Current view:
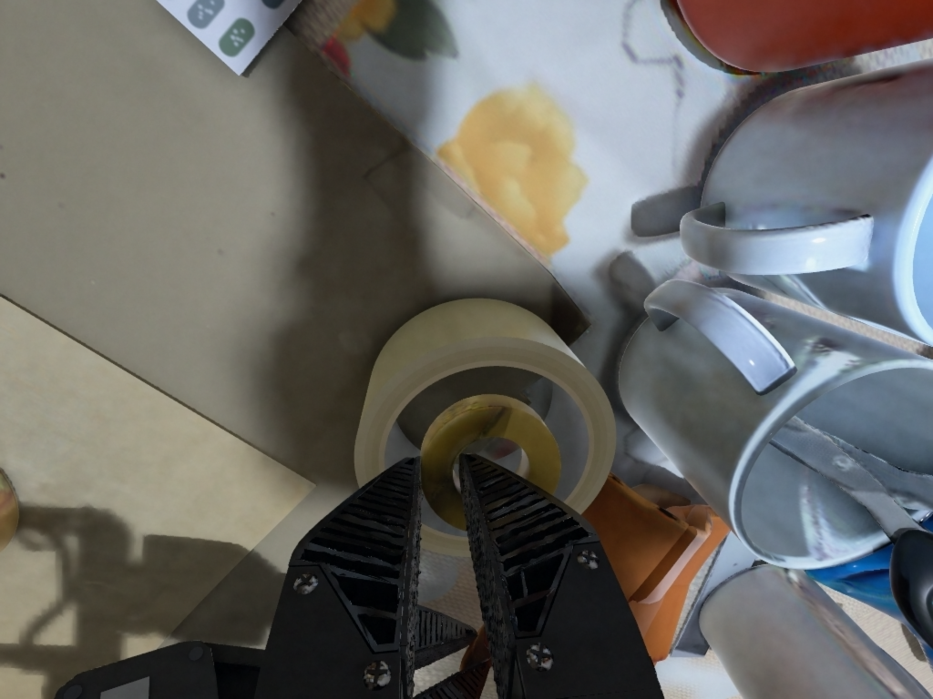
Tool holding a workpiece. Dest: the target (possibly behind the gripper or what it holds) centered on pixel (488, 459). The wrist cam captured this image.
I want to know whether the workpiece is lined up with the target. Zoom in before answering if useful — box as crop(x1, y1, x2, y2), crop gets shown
crop(220, 260, 630, 670)
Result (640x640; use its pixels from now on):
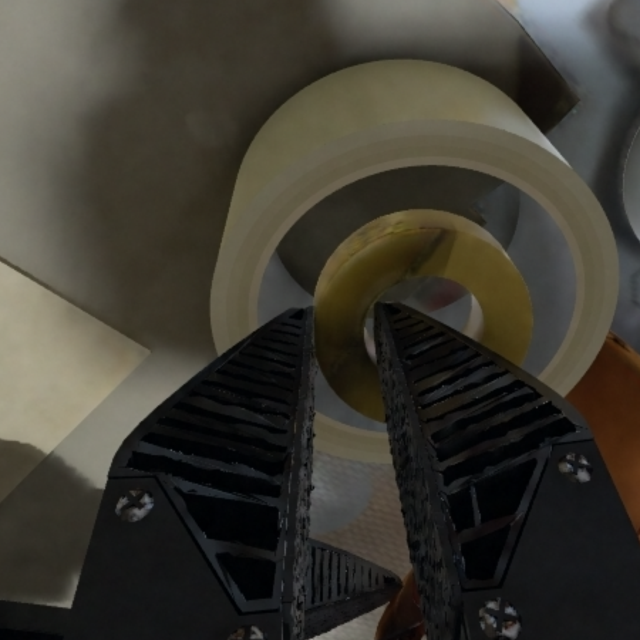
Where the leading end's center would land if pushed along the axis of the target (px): (414, 294)
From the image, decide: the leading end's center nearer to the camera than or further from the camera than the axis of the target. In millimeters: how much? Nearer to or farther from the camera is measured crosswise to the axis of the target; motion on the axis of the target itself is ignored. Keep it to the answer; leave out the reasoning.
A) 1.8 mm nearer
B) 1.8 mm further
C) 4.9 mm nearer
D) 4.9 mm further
C
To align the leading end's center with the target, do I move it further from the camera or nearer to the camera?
Further
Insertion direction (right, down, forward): [-0.10, -0.38, 0.92]
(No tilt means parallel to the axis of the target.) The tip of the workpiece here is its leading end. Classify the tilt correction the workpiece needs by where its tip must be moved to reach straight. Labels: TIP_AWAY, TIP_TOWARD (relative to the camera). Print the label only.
TIP_TOWARD
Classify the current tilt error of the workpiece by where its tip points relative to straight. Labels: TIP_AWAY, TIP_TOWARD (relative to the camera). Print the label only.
TIP_AWAY
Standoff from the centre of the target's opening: 3.8 mm
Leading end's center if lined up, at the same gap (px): (422, 321)
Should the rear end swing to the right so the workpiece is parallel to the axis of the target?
No
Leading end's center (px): (416, 304)
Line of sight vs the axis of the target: 38 deg
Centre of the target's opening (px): (420, 311)
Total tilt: 8 deg
